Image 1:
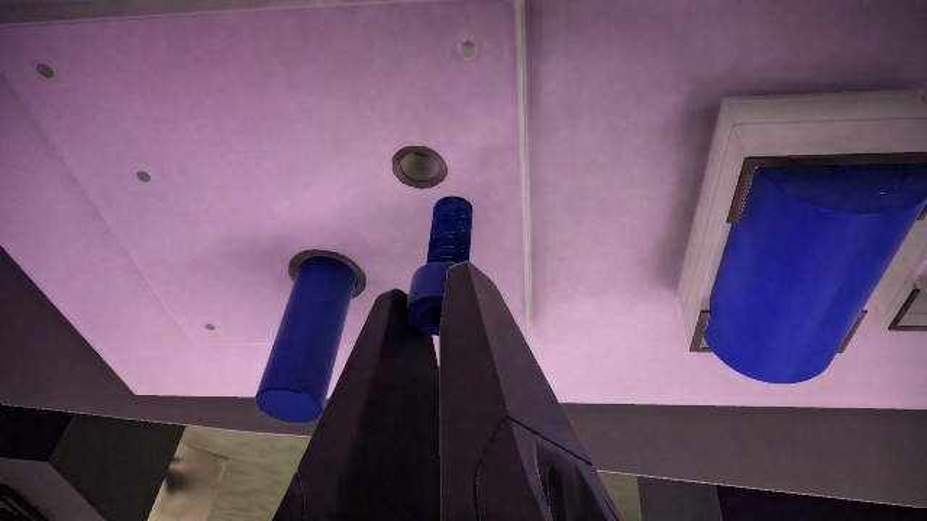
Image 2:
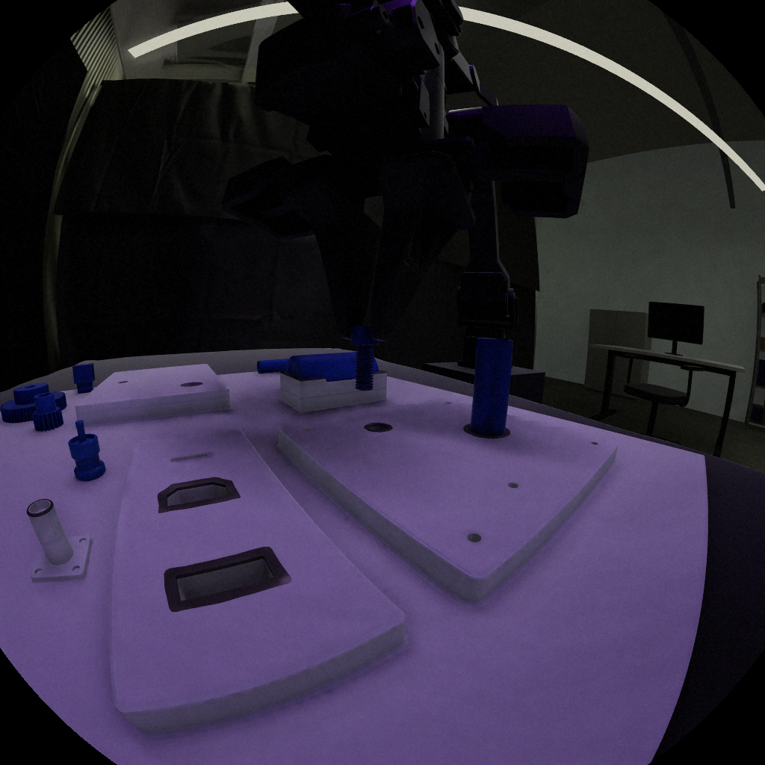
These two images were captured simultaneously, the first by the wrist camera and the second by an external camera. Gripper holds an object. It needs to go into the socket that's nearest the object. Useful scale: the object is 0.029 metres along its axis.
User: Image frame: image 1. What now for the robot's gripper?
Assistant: Shift the object 9 mm left and 4 mm away from the camera. Then slide it straight in.
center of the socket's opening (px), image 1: [419, 168]
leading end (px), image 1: [453, 208]
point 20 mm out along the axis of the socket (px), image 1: [407, 228]
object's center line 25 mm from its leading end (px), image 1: [441, 303]
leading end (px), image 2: [364, 389]
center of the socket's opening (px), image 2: [378, 427]
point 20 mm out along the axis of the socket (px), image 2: [379, 383]
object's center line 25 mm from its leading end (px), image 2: [366, 333]
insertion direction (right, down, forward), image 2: [-0.02, 0.98, 0.19]
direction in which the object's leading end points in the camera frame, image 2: [-0.05, 0.98, 0.17]
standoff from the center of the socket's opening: 16 mm
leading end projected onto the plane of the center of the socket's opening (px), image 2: [363, 422]
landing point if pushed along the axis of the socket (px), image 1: [459, 161]
